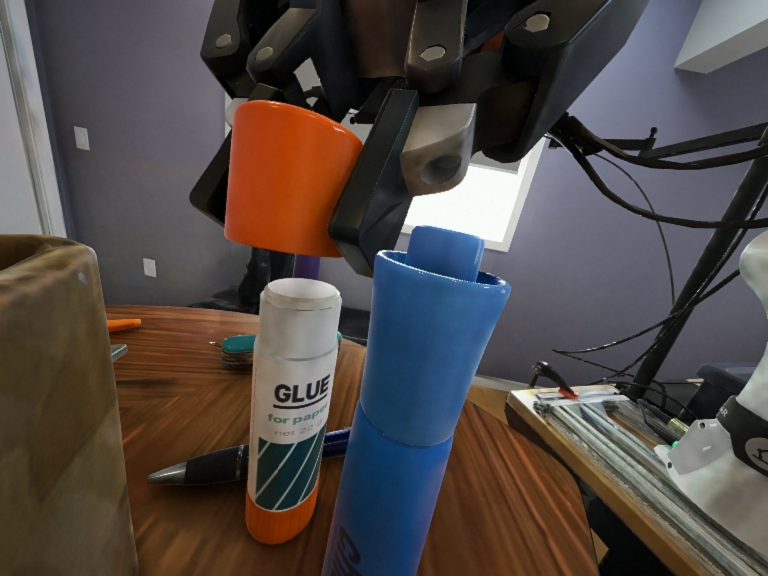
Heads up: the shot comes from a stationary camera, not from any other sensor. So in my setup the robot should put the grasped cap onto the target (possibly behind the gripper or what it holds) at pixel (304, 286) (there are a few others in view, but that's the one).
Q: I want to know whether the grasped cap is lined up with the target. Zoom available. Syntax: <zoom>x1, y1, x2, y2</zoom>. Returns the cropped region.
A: <zoom>140, 80, 480, 420</zoom>
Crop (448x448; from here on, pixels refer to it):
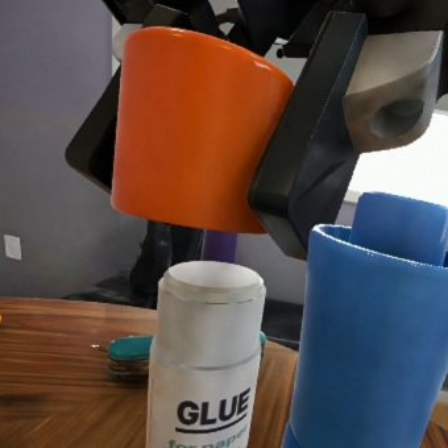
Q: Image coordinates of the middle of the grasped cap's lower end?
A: [199, 218]
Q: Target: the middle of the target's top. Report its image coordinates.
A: [216, 272]
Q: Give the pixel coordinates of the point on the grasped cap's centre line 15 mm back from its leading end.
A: [208, 133]
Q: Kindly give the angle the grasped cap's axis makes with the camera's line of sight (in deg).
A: 84
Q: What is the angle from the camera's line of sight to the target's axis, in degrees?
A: 72
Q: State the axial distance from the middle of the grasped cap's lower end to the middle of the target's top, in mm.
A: 15
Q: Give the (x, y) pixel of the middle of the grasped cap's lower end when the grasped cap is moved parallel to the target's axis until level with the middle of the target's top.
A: [193, 292]
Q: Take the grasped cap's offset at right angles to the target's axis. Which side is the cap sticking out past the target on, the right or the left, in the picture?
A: left
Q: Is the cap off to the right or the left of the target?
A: It's off to the left.
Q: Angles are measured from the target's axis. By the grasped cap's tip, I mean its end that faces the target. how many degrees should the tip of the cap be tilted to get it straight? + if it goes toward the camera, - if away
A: -3°
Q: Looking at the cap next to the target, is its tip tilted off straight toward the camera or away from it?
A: Its tip is tilted off toward the camera.
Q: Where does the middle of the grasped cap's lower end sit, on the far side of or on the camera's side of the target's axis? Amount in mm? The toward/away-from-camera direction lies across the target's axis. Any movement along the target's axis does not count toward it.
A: 14 mm to the camera's side
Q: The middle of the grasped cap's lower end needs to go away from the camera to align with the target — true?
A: yes
